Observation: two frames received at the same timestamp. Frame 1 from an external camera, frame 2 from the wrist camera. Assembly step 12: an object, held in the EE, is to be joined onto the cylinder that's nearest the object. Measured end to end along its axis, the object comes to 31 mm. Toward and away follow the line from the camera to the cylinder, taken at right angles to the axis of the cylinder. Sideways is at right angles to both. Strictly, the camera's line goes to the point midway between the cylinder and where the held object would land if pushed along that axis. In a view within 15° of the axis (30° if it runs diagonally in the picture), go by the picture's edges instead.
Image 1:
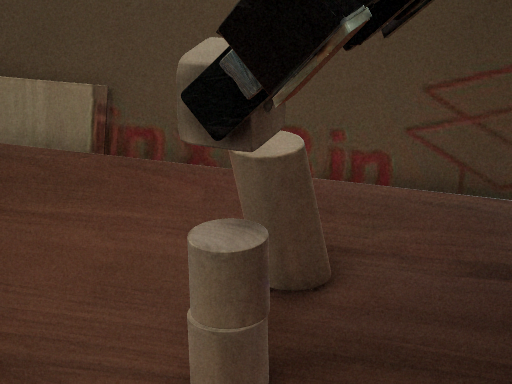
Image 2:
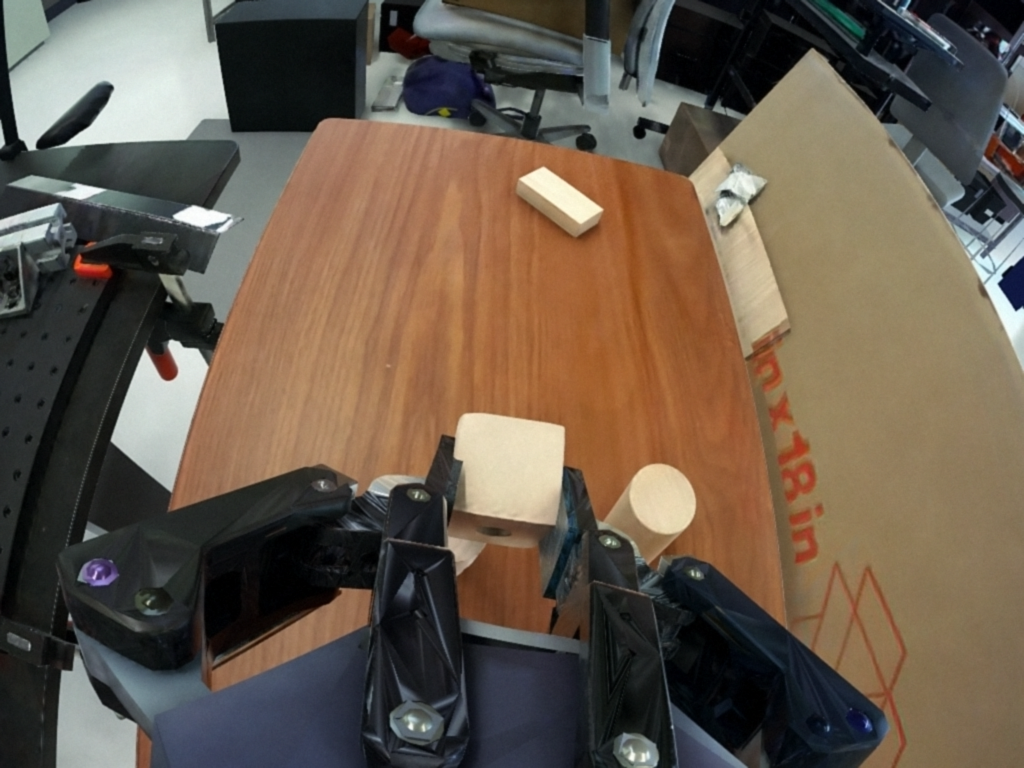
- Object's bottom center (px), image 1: (231, 135)
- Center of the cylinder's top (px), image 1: (227, 234)
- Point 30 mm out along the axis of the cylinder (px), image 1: (224, 155)
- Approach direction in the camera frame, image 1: [0.03, 0.92, 0.39]
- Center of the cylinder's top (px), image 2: (452, 524)
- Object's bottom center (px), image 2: (491, 498)
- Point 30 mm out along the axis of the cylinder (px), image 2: (460, 501)
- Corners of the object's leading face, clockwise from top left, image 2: (452, 448), (540, 463), (532, 550), (437, 535)
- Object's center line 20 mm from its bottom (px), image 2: (502, 477)
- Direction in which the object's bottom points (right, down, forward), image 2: [-0.20, 0.49, 0.85]
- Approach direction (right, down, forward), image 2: [-0.18, 0.49, 0.85]
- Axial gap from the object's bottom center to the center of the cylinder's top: 34.1 mm
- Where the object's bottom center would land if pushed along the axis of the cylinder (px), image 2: (477, 524)
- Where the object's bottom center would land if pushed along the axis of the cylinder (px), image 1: (235, 224)
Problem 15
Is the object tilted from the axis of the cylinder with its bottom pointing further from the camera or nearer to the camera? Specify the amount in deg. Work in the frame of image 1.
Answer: 1° nearer
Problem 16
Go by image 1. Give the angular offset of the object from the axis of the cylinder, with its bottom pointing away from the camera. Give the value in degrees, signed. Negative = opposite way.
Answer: -1
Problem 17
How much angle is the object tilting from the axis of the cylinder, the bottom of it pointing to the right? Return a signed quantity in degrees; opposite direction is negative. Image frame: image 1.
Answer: 0
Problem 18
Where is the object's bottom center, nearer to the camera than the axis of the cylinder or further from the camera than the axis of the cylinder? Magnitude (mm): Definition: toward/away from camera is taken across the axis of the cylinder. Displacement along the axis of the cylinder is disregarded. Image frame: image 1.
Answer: 8.7 mm further
